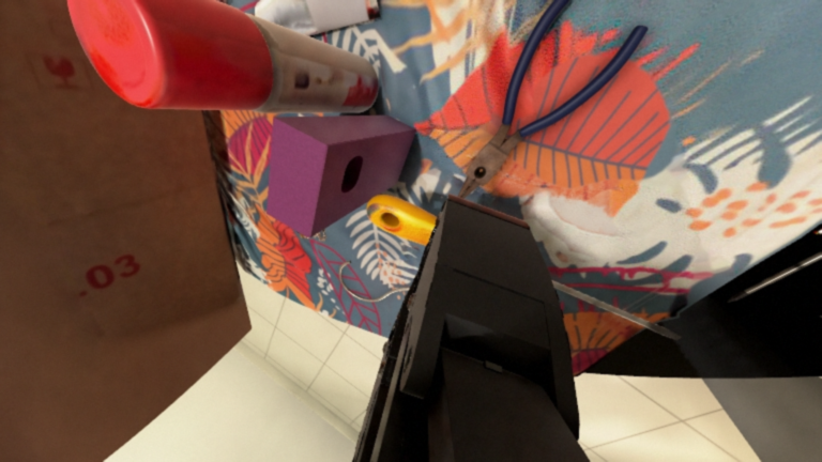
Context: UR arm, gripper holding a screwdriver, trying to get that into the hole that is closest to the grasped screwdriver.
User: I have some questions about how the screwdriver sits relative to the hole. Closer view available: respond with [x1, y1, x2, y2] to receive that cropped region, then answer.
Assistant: [290, 120, 430, 260]
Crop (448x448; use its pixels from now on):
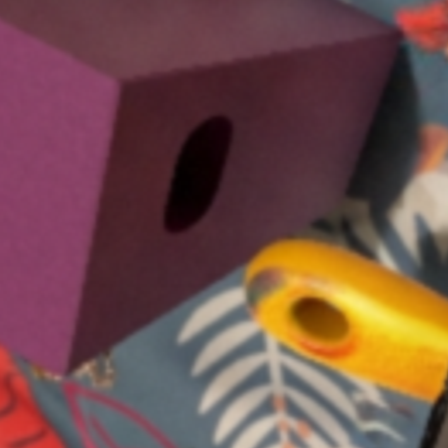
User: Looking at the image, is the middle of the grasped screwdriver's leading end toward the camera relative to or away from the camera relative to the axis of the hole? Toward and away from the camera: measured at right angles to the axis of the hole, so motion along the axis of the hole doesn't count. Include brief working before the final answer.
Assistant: Leading end at (247, 268), hole at (198, 175)
Gap along the axis ≈ 11.3 mm
Pushed straight in, it lands at (192, 239)
Its miss has a component of 23.7 px away from the camera
Scale that way ≈ 2.5 px/mm
Offset = 23.7 / 2.5 = 9.5 mm
Final answer: away
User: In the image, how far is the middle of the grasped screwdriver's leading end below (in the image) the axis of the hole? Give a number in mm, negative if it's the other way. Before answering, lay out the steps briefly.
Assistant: Leading end at (247, 268), hole at (198, 175)
Gap along the axis ≈ 11.3 mm
Pushed straight in, it lands at (192, 239)
Its miss has a component of 58.3 px down in the image
Scale that way ≈ 5.98 px/mm
Offset = 58.3 / 5.98 = 9.7 mm
Final answer: 9.7
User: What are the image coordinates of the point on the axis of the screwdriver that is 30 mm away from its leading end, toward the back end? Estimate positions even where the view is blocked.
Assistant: (406, 338)
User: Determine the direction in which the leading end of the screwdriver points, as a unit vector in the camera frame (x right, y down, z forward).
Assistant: [-0.91, -0.40, 0.12]
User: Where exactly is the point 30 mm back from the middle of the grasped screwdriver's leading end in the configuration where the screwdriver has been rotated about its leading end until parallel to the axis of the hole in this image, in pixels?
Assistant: (400, 351)
